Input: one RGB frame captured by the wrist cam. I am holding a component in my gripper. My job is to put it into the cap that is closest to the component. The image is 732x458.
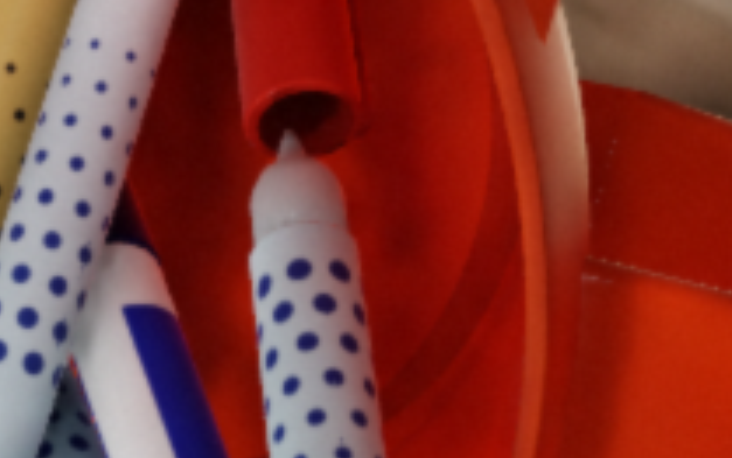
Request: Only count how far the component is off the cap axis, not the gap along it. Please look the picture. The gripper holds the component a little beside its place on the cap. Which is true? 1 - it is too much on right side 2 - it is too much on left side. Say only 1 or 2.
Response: 2

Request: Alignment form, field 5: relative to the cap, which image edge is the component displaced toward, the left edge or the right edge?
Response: Left edge
